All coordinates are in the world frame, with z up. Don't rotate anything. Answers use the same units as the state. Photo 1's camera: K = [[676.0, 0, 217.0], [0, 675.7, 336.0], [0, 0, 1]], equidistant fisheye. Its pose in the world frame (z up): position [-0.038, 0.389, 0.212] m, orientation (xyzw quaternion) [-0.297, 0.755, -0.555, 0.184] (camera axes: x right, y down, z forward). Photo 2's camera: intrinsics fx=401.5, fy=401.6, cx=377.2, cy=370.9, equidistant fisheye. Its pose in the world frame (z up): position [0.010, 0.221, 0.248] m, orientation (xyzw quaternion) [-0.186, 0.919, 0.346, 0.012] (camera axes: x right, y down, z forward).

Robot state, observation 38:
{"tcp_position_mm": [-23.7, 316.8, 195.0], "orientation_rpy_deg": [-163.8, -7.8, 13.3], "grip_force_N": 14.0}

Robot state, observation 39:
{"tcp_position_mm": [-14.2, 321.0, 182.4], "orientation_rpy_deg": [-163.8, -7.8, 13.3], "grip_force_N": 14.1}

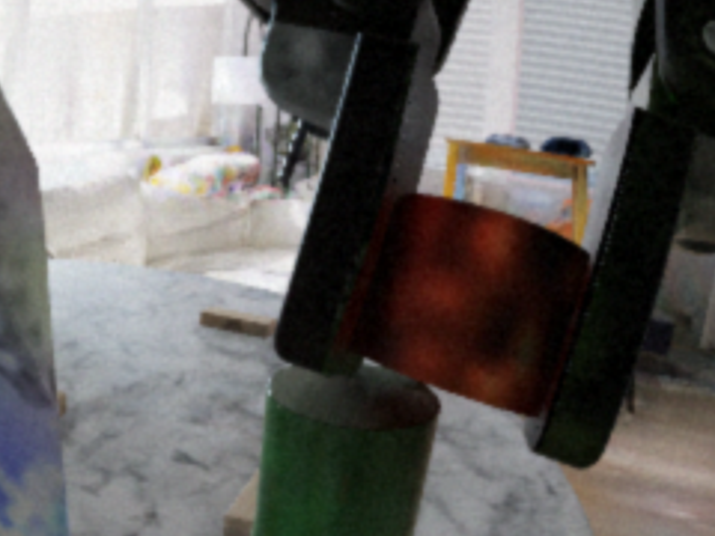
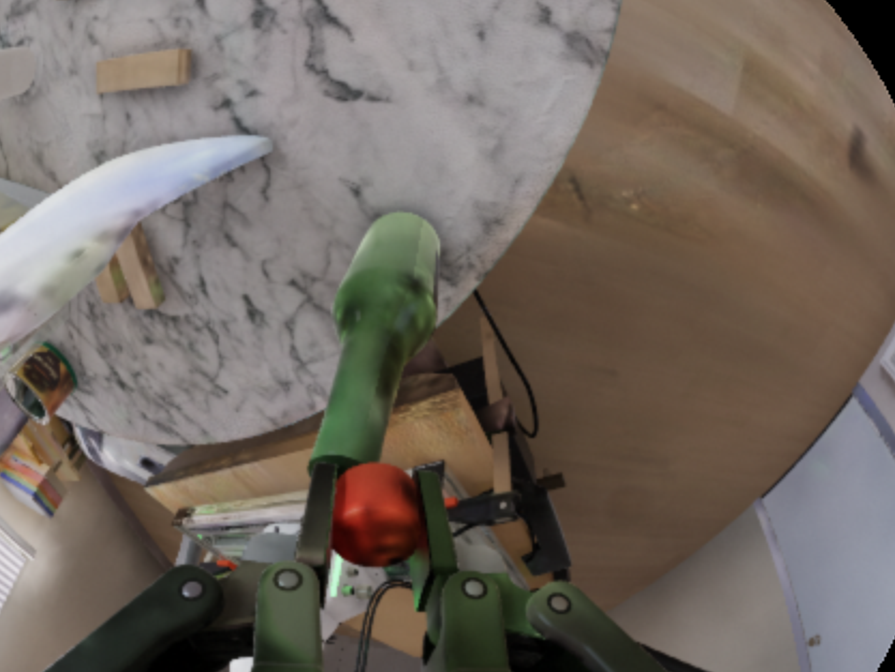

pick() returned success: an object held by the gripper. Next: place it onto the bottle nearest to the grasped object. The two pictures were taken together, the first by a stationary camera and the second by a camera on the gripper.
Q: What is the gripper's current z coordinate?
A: 182.4 mm
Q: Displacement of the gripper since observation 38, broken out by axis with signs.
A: [9.5, 4.2, -12.6]
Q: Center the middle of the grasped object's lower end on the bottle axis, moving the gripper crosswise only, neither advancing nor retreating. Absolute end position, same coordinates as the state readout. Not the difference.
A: [-3.4, 323.2, 182.4]
